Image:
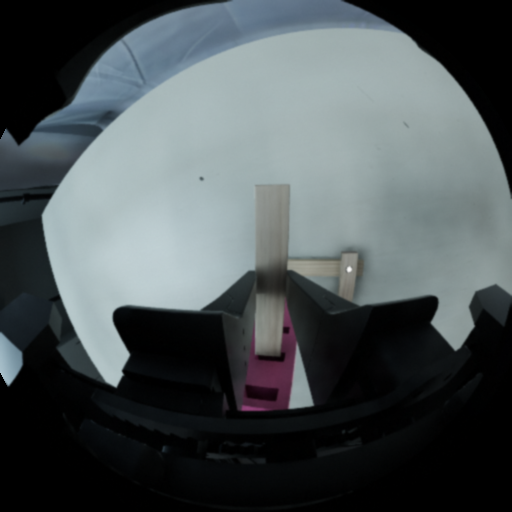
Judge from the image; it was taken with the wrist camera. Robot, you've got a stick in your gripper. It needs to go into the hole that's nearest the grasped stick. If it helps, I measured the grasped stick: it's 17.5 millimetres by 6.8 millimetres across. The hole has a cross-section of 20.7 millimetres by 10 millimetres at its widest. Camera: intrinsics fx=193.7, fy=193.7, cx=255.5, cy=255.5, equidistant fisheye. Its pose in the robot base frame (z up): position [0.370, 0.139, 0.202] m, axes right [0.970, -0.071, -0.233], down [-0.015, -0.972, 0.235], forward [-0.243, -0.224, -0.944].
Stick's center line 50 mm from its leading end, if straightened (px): (264, 290)
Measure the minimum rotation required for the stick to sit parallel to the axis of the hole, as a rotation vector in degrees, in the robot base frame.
[-3, 0, 5]
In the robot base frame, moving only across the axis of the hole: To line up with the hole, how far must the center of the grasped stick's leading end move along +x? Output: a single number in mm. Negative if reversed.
+1.9
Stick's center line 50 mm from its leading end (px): (270, 292)
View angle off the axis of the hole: 47 deg
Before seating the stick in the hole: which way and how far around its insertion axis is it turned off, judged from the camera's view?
counterclockwise 8°
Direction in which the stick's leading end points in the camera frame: [0.00, 0.96, 0.29]
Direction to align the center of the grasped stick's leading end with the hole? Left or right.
Right
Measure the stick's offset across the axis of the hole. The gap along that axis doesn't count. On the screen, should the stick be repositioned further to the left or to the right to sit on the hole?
It should be repositioned further to the right.
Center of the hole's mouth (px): (270, 356)
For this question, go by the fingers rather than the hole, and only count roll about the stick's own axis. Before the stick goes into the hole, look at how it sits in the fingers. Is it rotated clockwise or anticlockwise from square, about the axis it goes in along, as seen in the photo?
It's rotated clockwise from square.
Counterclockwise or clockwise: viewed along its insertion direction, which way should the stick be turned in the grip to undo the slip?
It should be turned counterclockwise in the grip.
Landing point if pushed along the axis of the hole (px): (268, 354)
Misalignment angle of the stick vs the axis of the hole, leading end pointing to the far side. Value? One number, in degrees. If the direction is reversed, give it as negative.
+4
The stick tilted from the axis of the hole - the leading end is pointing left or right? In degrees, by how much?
Left, 4 deg
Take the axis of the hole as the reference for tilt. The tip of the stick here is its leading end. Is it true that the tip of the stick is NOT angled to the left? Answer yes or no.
no
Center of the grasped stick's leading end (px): (268, 353)
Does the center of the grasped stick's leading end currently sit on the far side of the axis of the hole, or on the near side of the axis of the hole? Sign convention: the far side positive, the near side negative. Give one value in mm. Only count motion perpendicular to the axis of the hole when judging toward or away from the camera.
+2.2
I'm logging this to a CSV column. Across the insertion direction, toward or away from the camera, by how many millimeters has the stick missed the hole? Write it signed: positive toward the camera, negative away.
-2.2
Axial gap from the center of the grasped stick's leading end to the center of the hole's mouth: 1.1 mm
